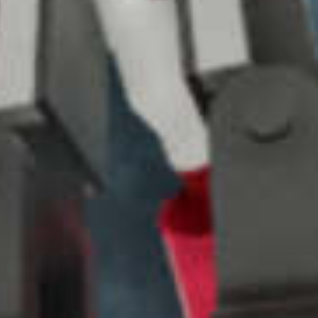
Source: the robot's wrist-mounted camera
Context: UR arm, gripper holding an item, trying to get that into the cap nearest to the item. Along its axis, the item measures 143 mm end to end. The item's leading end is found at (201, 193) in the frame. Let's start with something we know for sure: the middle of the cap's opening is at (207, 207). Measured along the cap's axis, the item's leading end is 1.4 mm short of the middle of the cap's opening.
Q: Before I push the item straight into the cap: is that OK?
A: Yes. It's lined up and straight, so guide it straight in.
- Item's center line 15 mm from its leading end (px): (176, 102)
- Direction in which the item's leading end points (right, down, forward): [0.24, 0.93, 0.28]
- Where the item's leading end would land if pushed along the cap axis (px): (203, 201)
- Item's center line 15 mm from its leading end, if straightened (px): (174, 102)
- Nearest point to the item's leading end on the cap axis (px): (205, 199)
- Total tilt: 1°
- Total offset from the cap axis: 2 mm
